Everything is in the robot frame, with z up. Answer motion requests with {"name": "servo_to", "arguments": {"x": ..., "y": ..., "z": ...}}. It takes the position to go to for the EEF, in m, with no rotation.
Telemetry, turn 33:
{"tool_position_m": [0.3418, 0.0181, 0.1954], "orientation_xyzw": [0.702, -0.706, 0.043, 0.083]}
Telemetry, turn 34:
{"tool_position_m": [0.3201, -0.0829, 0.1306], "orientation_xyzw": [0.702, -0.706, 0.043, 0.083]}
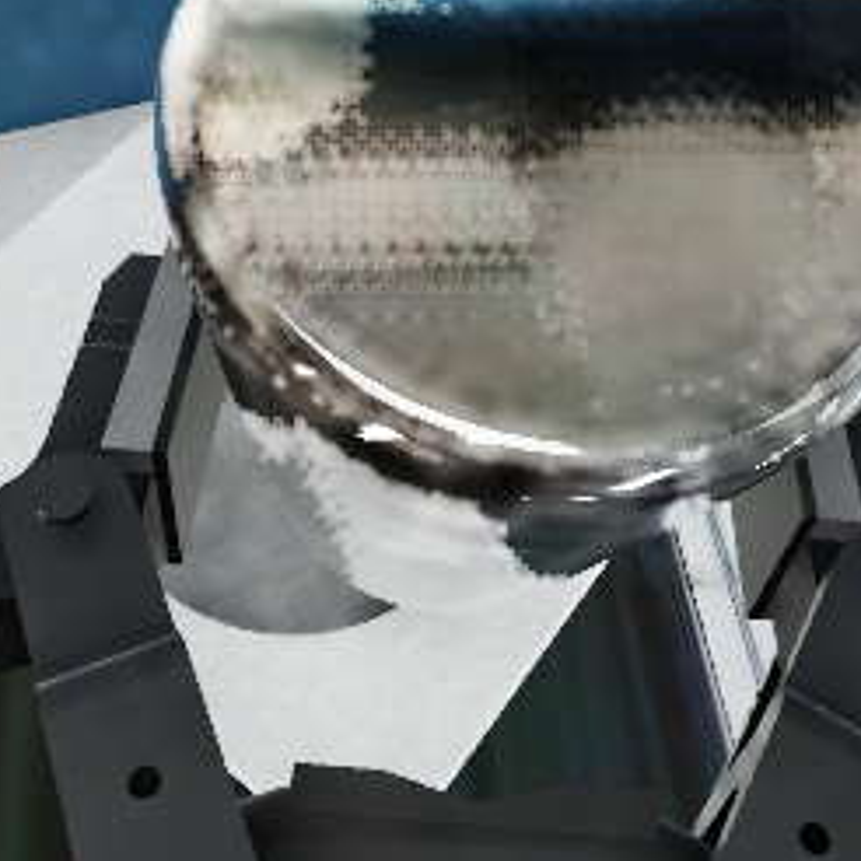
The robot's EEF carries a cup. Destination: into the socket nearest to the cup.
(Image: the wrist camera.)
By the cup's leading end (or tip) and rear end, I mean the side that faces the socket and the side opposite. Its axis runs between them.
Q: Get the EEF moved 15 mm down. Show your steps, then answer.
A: Now at [0.3201, -0.0829, 0.1306]
Move by [0.0000, 0.0000, -0.0150]
x: 0.3201 + 0.0000 = 0.3201
y: -0.0829 + 0.0000 = -0.0829
z: 0.1306 - 0.0150 = 0.1156
Answer: {"name": "servo_to", "arguments": {"x": 0.3201, "y": -0.0829, "z": 0.1156}}
